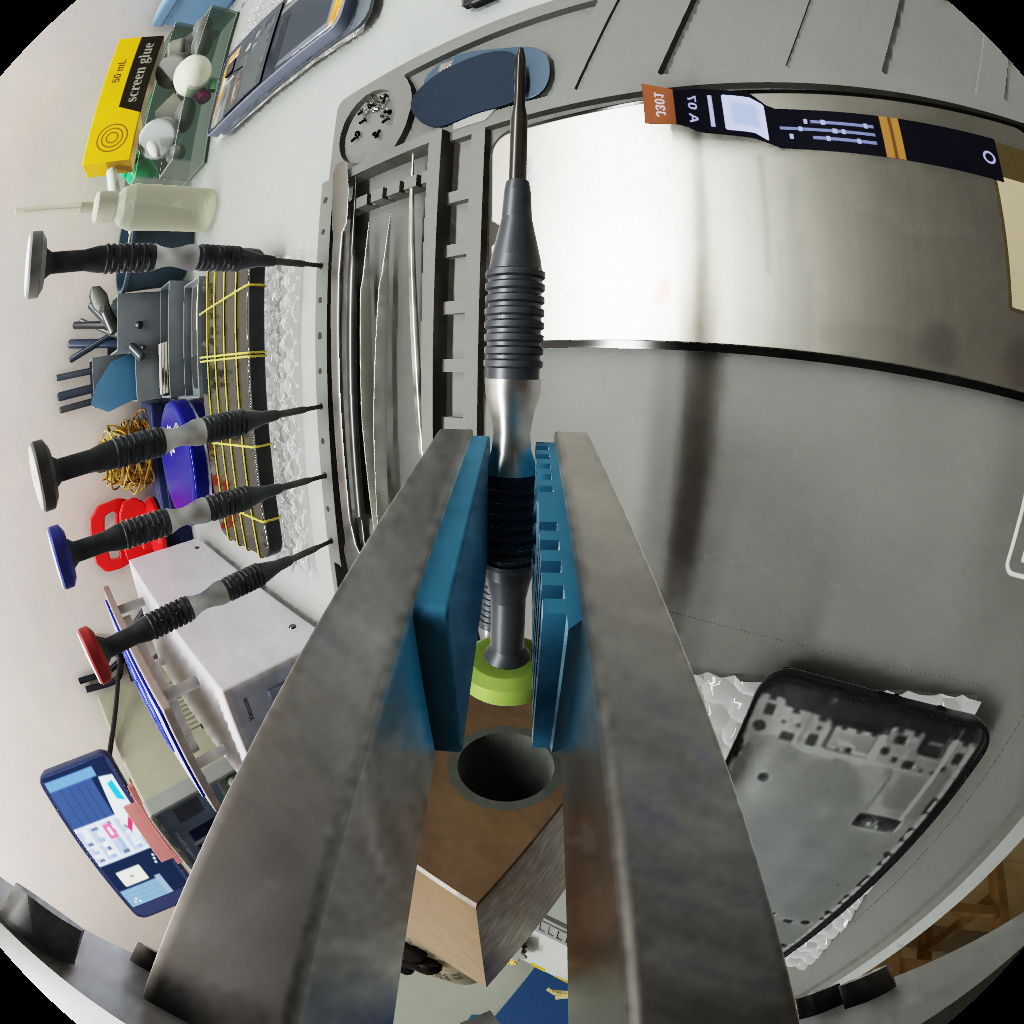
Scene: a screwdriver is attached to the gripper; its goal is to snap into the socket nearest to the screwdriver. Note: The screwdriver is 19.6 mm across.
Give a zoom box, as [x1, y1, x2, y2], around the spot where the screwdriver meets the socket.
[260, 220, 880, 840]
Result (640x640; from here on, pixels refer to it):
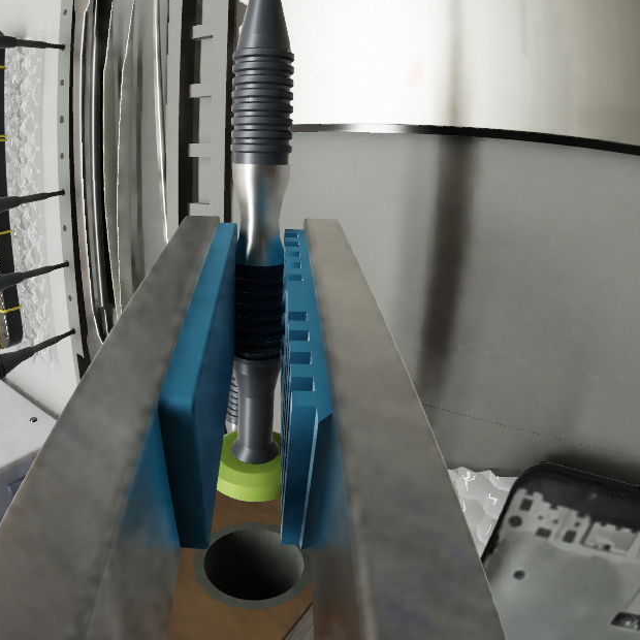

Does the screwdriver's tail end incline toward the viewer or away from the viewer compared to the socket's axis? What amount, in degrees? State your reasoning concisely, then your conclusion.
Leading end at (254, 472)
50 mm back along its center line: (260, 218)
If it were straight, that would be at (257, 217)
The difference has a component of 0.7 px toward the viewer
At about 0.79 px/mm, that's 0.7 / 0.79 = 0.9 mm
Its tail end leans asin(0.9 / 50) = 1° that way, so its leading end points away from the viewer
=> Toward, 1 degree

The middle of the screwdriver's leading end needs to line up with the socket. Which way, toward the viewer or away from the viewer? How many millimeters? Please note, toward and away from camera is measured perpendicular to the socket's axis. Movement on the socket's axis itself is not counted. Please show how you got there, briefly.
Leading end at (254, 472), socket at (253, 562)
Gap along the axis ≈ 17.8 mm
Pushed straight in, it lands at (254, 533)
Its miss has a component of 28.6 px away from the viewer
Scale that way ≈ 3.27 px/mm
Offset = 28.6 / 3.27 = 8.7 mm
=> Toward, 8.7 mm
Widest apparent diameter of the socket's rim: 100 px
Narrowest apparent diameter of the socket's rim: 71 px
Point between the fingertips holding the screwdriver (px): (260, 280)
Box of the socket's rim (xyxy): [203, 529, 303, 600]
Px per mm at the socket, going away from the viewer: 3.5
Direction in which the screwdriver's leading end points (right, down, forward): [-0.02, 0.95, 0.31]
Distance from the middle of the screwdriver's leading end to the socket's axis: 8.7 mm
